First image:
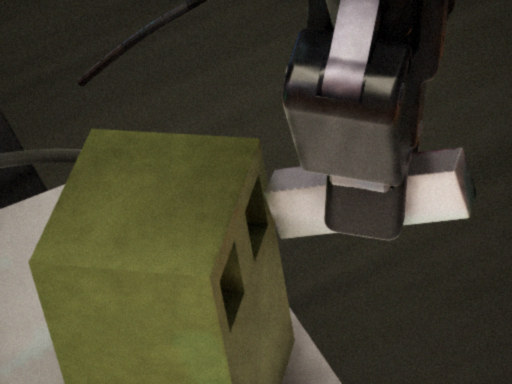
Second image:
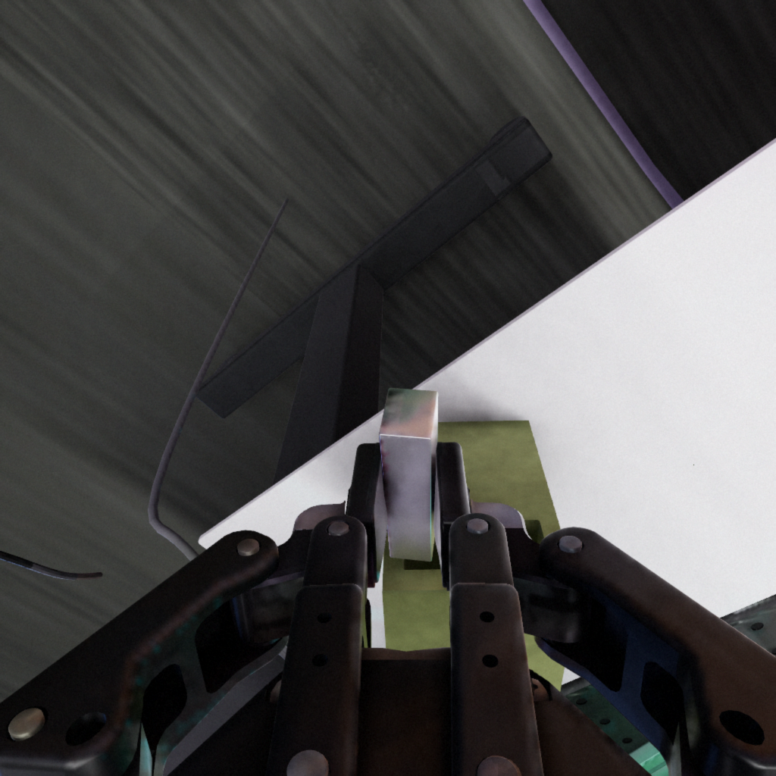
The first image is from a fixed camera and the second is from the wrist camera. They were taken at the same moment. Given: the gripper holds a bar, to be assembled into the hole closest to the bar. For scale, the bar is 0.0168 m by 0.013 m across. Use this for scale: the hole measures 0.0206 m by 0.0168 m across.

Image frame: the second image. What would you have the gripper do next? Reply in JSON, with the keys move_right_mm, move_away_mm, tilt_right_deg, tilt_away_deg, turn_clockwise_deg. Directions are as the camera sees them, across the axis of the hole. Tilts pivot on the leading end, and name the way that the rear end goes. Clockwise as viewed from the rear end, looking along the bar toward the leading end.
{"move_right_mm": 4.6, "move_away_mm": 1.8, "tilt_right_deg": 0, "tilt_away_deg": 13, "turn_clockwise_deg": -8}

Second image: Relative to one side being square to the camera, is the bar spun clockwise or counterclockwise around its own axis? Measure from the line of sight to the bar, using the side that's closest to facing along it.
clockwise

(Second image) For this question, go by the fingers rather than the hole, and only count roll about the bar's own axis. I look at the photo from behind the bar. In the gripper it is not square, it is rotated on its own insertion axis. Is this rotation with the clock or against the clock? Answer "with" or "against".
with

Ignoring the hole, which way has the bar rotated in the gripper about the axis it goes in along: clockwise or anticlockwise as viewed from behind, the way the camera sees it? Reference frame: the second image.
clockwise

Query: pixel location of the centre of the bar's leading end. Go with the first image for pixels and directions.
(276, 204)

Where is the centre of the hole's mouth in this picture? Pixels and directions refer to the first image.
(256, 218)

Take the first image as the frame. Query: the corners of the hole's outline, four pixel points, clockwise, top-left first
(258, 173), (267, 224), (254, 263), (244, 211)

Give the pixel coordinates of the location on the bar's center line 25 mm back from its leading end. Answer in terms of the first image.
(356, 195)

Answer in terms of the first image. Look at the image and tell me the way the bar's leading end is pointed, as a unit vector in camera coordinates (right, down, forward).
[-0.91, 0.11, 0.40]

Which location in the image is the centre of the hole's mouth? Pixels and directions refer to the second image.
(428, 544)

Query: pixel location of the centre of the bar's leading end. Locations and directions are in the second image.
(414, 536)

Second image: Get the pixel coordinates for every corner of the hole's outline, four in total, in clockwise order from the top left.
(402, 521), (452, 521), (457, 569), (402, 569)

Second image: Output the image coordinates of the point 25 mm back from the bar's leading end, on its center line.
(412, 490)

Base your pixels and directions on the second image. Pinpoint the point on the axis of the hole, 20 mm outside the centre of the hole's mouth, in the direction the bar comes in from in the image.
(428, 497)

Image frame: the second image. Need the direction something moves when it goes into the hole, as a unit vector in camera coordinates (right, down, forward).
[0.04, 0.84, 0.54]

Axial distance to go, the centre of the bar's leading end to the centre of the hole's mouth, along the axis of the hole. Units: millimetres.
5.2 mm

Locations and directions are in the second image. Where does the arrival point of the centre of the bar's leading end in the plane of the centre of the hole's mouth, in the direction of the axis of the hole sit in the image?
(414, 548)

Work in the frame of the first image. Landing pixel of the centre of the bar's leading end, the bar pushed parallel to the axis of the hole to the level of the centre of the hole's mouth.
(259, 203)

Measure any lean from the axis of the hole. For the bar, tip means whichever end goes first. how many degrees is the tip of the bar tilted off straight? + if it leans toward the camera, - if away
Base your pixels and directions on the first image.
-9°

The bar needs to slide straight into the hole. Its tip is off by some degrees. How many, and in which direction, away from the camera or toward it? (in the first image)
9 degrees, away from the camera.
